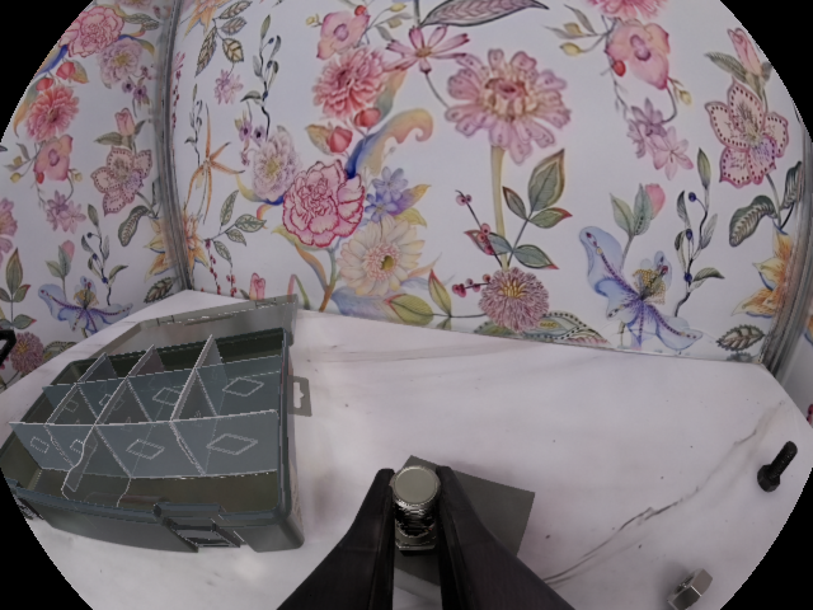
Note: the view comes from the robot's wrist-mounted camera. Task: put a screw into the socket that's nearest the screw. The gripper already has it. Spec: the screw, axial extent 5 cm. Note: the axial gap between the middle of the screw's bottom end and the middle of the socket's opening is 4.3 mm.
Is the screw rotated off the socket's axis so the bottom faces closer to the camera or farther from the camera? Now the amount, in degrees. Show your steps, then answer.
If it were straight, the screw would be seen about 25° from end-on
It's seen about 14° from end-on
Its top leans 25 - 14 = 11° closer to the camera, so its bottom points farther from the camera
Answer: 11° farther
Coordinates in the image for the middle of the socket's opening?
(420, 529)
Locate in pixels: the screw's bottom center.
(415, 525)
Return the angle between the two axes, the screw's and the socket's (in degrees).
11
